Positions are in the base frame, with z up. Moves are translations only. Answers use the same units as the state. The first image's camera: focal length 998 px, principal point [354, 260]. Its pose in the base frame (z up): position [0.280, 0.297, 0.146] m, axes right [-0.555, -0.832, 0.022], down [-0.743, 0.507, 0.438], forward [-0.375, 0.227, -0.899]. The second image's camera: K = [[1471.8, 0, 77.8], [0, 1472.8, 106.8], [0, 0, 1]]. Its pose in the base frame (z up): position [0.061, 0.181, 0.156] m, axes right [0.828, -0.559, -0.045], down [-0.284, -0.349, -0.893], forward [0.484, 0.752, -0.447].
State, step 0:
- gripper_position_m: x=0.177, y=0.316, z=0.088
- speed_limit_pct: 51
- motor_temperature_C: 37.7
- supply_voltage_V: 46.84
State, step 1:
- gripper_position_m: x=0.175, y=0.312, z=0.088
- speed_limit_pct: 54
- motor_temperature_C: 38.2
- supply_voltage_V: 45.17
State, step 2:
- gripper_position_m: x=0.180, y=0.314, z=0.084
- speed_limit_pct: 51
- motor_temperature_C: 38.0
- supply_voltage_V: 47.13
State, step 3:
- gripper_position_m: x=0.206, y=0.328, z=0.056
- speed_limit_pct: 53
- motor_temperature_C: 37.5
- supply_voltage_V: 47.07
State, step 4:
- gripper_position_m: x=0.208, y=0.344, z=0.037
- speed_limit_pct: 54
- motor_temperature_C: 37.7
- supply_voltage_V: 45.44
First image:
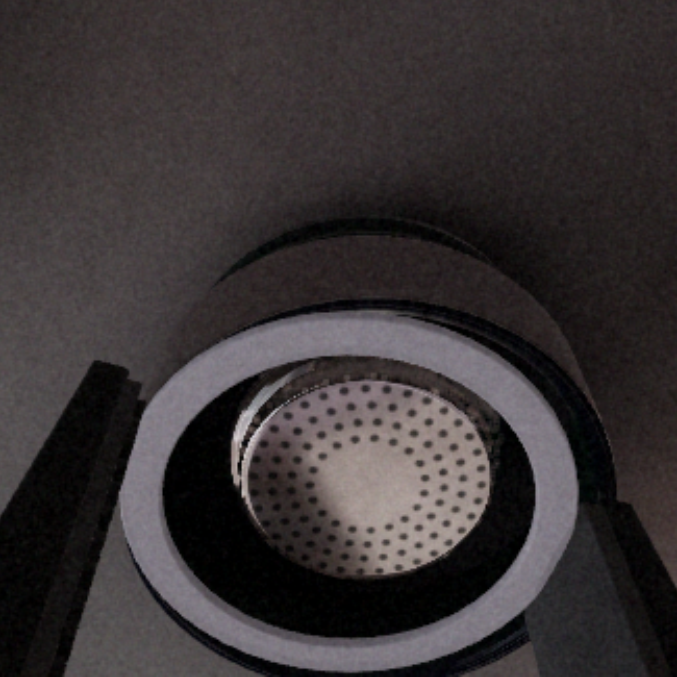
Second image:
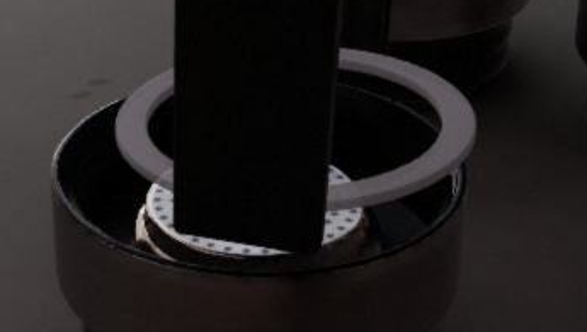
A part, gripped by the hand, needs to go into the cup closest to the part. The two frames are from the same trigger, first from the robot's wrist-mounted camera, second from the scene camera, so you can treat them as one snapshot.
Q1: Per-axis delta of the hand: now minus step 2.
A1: x=0.028, y=0.030, z=-0.047
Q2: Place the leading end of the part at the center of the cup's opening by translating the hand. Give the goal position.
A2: x=0.201, y=0.345, z=0.032
